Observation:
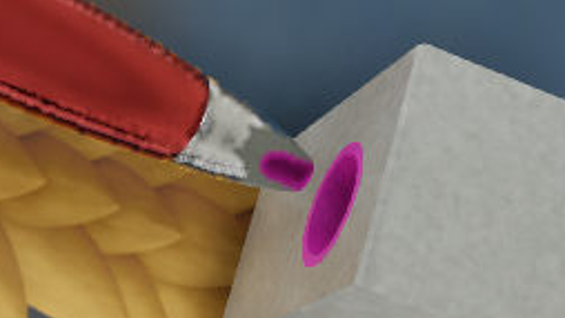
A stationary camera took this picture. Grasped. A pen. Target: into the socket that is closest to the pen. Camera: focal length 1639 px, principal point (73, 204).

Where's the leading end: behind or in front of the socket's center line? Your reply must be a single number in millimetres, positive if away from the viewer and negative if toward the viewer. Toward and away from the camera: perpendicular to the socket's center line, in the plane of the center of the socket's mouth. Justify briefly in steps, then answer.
Leading end at (303, 175), socket at (331, 204)
Gap along the axis ≈ 3.1 mm
Pushed straight in, it lands at (330, 185)
Its miss has a component of 7.8 px away from the viewer
Scale that way ≈ 2.73 px/mm
Offset = 7.8 / 2.73 = 2.9 mm
Answer: 2.9

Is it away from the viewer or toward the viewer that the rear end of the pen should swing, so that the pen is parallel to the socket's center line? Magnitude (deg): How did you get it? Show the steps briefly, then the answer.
If it were straight, the pen would be seen about 75° from end-on
It's seen about 62° from end-on
Its rear end leans 75 - 62 = 13° toward the viewer, so its leading end points away from the viewer
Answer: Away, 13 degrees

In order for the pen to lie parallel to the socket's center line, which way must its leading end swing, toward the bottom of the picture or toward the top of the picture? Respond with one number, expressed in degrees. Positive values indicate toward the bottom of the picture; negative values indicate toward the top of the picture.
-4
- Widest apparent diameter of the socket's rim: 110 px
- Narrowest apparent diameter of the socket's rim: 31 px
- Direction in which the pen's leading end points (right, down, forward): [0.85, 0.38, 0.35]
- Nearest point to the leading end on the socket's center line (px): (304, 193)
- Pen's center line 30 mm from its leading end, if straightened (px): (37, 72)
